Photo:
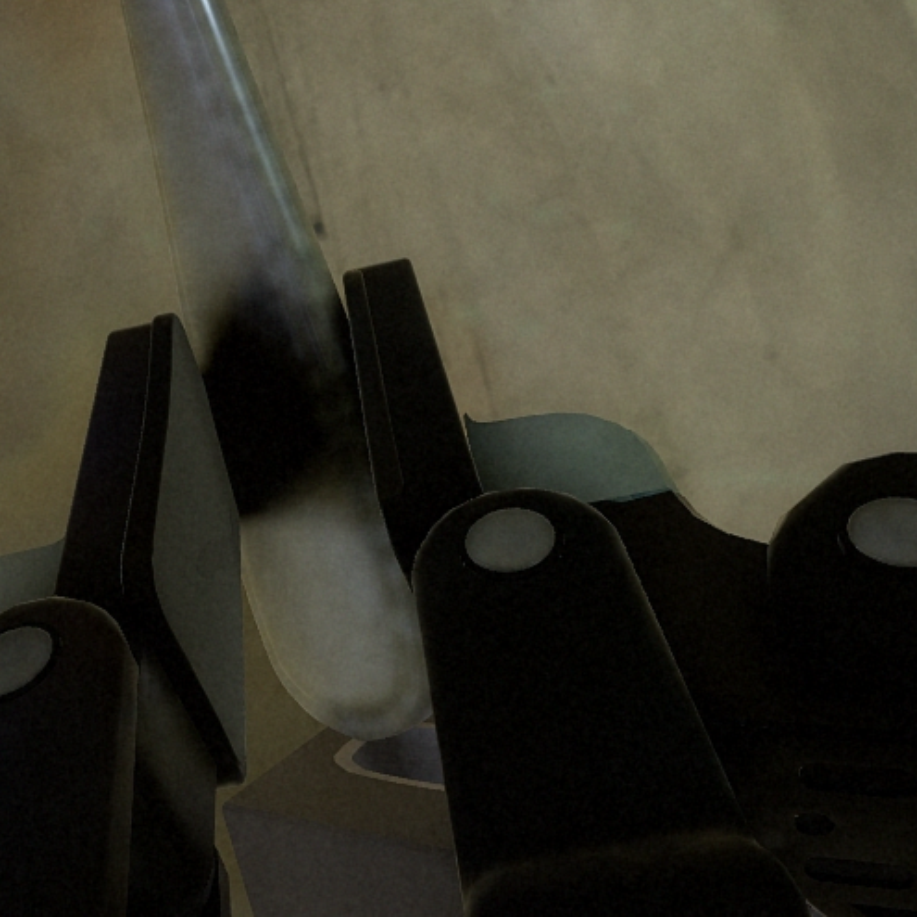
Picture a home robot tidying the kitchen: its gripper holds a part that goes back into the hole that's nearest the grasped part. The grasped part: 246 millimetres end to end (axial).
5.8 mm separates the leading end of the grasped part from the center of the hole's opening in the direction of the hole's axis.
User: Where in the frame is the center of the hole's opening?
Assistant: [464, 757]
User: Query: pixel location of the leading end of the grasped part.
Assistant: [376, 731]
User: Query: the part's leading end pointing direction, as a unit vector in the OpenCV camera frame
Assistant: [0.28, 0.96, 0.03]
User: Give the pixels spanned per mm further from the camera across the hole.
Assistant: 4.7
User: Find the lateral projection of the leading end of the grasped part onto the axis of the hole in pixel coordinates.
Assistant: [448, 701]
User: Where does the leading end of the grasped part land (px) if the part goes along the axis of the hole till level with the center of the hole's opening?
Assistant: [393, 789]
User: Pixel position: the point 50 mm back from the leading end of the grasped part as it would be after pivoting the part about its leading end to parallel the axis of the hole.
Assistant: [228, 226]
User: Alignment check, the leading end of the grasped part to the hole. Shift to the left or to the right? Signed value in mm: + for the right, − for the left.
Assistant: 7.4
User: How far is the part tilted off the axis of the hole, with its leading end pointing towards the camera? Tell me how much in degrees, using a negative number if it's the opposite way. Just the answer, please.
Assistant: 1
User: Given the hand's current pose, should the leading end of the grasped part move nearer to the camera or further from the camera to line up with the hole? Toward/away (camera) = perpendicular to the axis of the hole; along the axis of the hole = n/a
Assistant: Further
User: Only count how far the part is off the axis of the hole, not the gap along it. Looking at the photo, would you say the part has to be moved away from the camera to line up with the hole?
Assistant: Yes
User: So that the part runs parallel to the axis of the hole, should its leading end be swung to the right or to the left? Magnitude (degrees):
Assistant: 0 degrees
